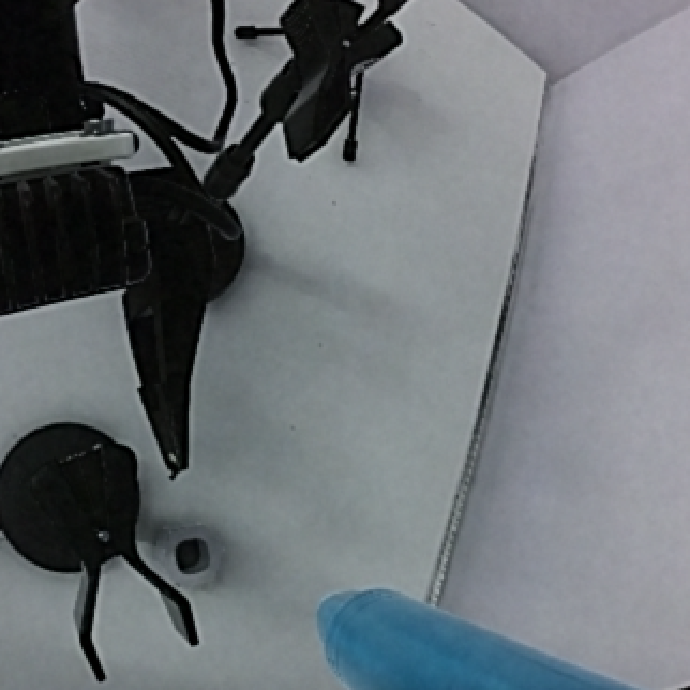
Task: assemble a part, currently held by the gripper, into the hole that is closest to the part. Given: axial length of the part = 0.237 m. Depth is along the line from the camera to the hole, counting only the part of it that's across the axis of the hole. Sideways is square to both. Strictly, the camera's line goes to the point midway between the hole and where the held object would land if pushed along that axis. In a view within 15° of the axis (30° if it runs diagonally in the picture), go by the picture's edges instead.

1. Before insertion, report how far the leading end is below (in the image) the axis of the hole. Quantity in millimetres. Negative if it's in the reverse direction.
-2.6
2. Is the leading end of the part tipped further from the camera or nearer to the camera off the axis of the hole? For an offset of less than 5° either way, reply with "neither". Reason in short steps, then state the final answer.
If it were straight, the part would be seen about 31° from end-on
It's seen about 23° from end-on
Its rear end leans 31 - 23 = 8° nearer to the camera, so its leading end points further from the camera
Final answer: Further
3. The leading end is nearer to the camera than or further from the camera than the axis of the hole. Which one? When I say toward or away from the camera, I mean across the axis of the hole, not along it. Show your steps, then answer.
Leading end at [337, 614], hole at [192, 556]
Gap along the axis ≈ 239.2 mm
Pushed straight in, it lands at [178, 546]
Its miss has a component of 16.7 px nearer to the camera
Scale that way ≈ 1.33 px/mm
Offset = 16.7 / 1.33 = 12.6 mm
Final answer: Nearer
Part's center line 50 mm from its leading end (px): [395, 654]
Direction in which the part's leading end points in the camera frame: [-0.32, 0.04, 0.95]
